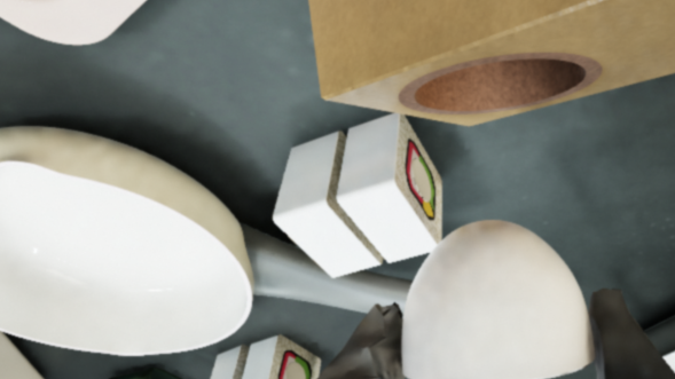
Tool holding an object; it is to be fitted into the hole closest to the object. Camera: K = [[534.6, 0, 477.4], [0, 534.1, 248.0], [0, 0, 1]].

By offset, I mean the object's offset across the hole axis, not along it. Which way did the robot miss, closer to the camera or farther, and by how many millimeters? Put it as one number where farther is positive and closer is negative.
-10.7 mm
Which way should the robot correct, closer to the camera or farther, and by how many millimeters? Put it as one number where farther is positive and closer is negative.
+10.7 mm
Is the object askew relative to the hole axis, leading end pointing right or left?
right
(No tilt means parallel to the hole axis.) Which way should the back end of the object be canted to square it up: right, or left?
It should be canted right.
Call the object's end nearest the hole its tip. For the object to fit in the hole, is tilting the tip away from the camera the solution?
No
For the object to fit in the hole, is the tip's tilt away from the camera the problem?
Yes
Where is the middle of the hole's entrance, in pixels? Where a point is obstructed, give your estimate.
(499, 88)
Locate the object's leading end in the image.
(485, 220)
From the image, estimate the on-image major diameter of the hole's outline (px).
173 px
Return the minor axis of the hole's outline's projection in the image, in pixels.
46 px
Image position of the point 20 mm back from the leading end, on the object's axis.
(494, 316)
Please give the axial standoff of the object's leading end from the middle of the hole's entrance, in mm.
29.4 mm
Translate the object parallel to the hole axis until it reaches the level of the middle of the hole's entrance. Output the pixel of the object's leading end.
(468, 79)
